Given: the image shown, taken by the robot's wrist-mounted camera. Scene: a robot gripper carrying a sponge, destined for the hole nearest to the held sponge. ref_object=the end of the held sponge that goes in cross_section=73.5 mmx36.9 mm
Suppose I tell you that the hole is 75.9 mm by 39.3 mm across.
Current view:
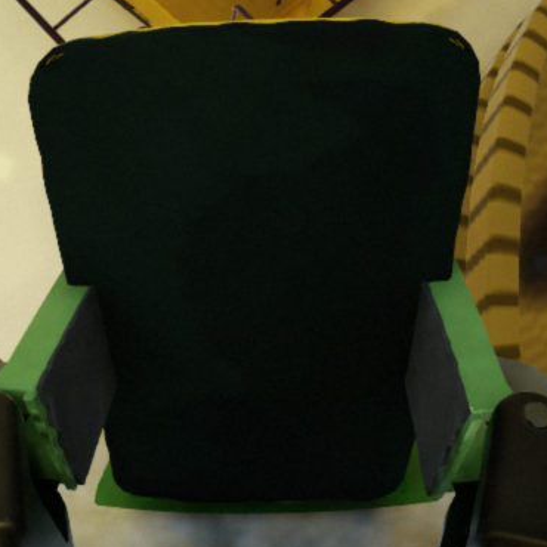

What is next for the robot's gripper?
Swing the sponge's rear end 12 degrees further from the camera, pivoting on its leading end. Move the sponge 2.4 mm to the right and 2.9 mm further from the camera. Then slide it straight in.
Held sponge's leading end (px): (259, 455)
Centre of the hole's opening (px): (267, 457)
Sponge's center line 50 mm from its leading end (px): (257, 300)
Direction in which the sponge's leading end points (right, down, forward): [0.05, 0.89, 0.46]
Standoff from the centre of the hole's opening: 2.9 mm
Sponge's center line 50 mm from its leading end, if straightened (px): (257, 282)
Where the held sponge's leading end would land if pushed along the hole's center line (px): (259, 463)
